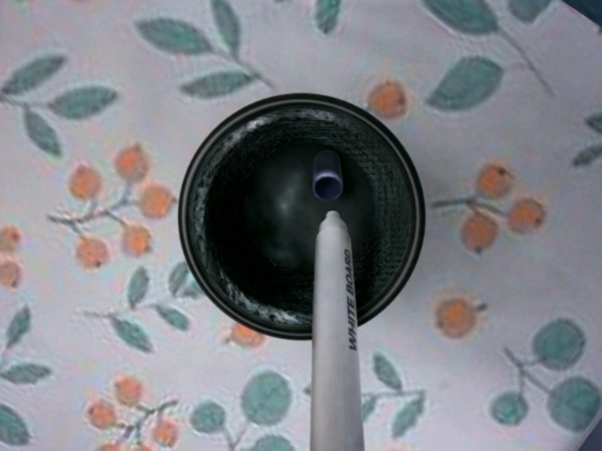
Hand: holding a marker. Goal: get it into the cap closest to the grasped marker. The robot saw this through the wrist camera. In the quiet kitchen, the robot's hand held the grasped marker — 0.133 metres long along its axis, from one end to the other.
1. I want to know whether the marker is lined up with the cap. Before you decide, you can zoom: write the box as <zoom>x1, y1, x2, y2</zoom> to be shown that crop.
<zoom>280, 160, 400, 280</zoom>
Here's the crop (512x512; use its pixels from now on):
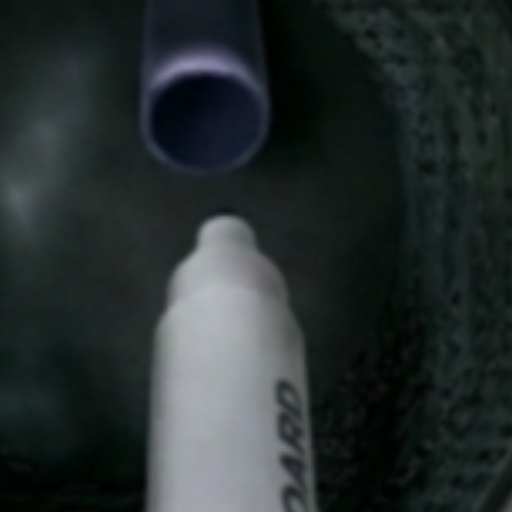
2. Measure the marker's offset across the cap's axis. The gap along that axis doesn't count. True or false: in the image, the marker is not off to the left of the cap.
True
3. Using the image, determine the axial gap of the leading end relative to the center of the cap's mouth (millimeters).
16.9 mm
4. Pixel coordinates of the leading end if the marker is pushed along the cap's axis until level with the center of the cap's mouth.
(221, 134)
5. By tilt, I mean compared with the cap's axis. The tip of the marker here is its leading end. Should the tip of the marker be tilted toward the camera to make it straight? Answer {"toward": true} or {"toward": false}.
{"toward": true}
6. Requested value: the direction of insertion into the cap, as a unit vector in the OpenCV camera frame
[0.04, -0.60, 0.80]
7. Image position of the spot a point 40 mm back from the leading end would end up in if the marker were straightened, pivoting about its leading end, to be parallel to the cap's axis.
(235, 445)
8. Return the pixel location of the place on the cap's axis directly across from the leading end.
(207, 199)
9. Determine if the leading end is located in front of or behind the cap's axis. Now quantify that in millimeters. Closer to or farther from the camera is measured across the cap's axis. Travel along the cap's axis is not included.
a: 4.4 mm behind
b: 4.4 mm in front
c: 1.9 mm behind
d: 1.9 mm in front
c
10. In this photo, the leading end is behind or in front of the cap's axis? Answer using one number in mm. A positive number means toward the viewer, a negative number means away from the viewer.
-1.9
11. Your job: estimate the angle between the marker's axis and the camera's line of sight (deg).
32 degrees
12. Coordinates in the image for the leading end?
(225, 212)
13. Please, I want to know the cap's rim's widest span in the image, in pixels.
110 px
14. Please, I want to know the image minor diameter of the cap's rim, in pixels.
93 px
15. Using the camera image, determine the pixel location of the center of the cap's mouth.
(205, 122)
